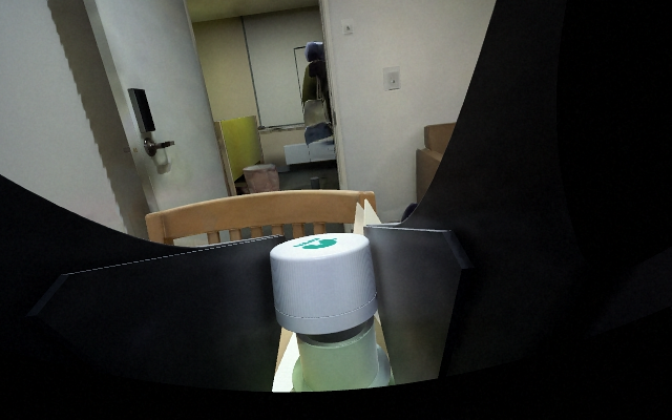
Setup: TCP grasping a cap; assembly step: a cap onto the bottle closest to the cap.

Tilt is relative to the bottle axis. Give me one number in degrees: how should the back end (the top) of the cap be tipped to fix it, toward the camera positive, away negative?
+11.2°

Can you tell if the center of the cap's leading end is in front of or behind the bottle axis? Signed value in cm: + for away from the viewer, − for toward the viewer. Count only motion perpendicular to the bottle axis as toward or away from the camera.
-0.15

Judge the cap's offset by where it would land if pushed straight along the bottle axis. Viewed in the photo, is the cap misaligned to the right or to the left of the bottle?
Left
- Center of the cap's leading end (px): (327, 308)
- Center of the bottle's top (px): (334, 318)
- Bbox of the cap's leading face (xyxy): [276, 289, 378, 335]
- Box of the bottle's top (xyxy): [294, 295, 374, 347]
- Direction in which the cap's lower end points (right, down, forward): [0.12, 0.99, 0.12]
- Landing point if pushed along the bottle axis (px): (329, 322)
